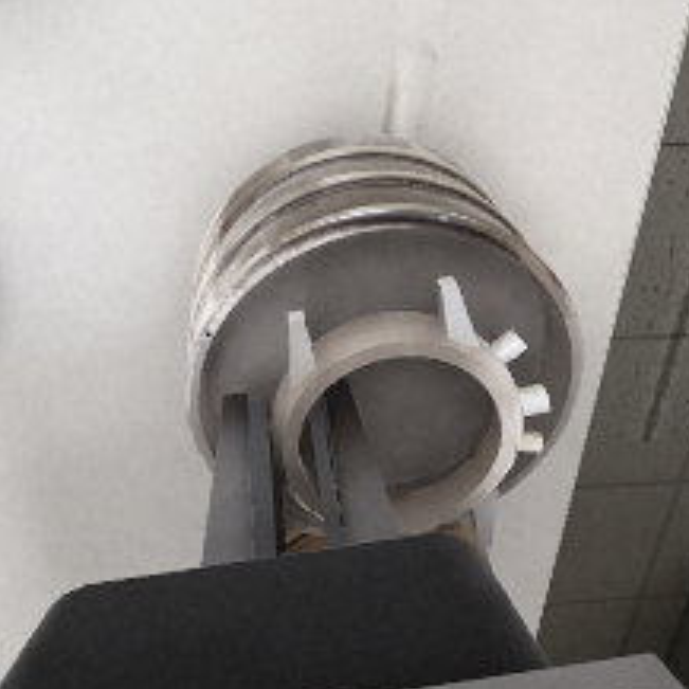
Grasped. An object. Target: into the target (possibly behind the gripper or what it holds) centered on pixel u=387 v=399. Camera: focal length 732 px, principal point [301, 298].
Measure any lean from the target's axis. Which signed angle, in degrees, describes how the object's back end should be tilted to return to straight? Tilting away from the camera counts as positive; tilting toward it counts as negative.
+3°
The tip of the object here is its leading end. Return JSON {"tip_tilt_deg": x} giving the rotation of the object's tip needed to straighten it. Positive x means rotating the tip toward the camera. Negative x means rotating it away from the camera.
{"tip_tilt_deg": 3}
